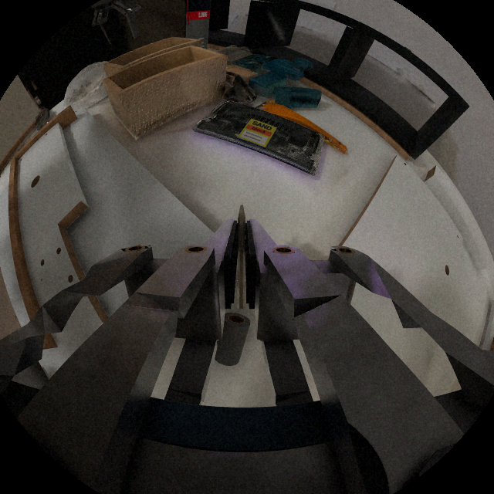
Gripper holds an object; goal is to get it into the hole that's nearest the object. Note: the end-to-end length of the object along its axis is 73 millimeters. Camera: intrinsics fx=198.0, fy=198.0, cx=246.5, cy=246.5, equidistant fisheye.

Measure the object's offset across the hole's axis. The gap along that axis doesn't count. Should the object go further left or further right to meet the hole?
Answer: left
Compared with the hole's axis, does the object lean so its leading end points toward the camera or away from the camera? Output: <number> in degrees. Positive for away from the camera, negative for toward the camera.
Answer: 2
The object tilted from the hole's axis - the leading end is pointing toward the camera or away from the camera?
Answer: away
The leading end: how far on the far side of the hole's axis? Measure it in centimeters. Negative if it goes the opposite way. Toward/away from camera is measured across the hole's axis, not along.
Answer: -0.07
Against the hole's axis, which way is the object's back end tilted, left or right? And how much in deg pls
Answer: left, 13°
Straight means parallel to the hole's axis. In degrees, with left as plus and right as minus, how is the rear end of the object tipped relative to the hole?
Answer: +13°
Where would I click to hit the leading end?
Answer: (241, 307)
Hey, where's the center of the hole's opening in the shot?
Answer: (236, 319)
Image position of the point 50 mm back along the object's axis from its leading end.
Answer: (241, 238)
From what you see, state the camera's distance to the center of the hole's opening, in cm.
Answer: 15.2 cm
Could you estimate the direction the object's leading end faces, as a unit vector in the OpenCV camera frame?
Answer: [-0.01, 0.99, 0.11]
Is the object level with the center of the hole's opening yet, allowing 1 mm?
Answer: no
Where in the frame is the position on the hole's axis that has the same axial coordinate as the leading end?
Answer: (239, 306)
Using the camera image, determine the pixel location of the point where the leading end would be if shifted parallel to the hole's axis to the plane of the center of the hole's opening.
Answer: (237, 319)
